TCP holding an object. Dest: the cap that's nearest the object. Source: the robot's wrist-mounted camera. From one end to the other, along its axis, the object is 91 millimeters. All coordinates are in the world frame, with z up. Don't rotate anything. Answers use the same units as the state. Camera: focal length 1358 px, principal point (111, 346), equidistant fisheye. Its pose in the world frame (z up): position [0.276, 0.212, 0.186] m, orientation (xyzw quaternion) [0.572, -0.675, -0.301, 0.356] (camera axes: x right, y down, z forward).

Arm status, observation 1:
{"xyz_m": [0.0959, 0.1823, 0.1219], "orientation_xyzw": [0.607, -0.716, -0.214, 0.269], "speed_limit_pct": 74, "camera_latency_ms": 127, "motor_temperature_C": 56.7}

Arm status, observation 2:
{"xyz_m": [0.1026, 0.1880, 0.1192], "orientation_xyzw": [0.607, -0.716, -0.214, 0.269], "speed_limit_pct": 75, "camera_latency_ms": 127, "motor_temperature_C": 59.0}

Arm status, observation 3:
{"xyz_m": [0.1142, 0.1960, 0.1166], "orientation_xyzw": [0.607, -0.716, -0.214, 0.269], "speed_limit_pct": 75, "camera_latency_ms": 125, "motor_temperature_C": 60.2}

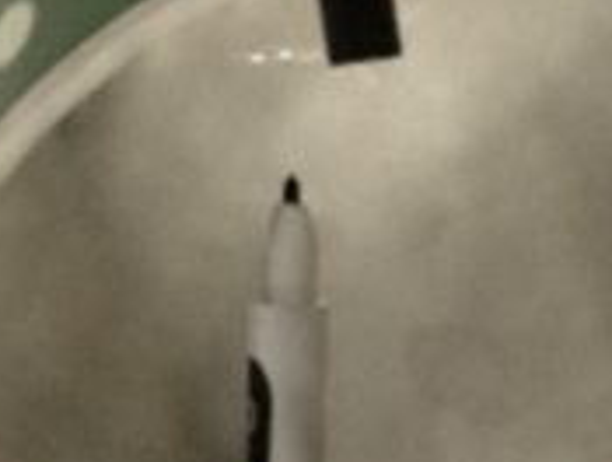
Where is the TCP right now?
[0.1142, 0.1960, 0.1166]
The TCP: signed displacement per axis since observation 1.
[0.0183, 0.0137, -0.0053]
